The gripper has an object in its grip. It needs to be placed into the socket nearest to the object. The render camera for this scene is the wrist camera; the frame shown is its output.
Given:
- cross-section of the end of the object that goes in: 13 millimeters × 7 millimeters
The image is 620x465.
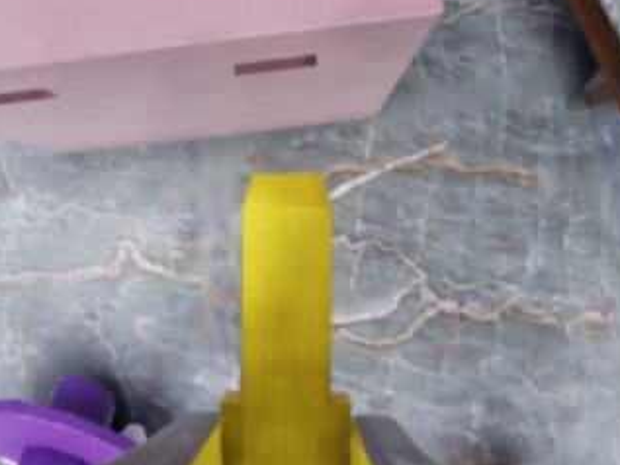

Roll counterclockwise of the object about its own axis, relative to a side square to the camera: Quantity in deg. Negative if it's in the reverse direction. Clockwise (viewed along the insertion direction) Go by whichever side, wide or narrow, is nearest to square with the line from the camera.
2

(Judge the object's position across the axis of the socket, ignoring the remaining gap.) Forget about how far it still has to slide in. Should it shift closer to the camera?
No

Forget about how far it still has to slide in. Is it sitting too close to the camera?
Yes

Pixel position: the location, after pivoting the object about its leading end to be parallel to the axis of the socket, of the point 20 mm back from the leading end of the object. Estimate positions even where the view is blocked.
[304, 306]

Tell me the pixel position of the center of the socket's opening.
[274, 65]

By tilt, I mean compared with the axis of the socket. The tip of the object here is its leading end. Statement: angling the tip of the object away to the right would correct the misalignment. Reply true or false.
false

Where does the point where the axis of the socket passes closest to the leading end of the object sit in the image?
[288, 175]

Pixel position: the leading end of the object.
[287, 174]

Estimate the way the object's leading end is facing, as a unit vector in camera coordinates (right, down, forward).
[0.01, -0.98, 0.22]

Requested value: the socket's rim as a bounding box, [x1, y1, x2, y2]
[229, 54, 317, 75]

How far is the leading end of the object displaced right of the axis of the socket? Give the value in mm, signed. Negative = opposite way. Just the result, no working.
0.0

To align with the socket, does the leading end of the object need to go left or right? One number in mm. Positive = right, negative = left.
0.0

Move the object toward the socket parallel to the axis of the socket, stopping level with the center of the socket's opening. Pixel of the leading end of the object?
[273, 59]

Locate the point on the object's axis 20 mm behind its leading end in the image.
[287, 307]

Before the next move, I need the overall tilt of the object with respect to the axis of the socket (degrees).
8°
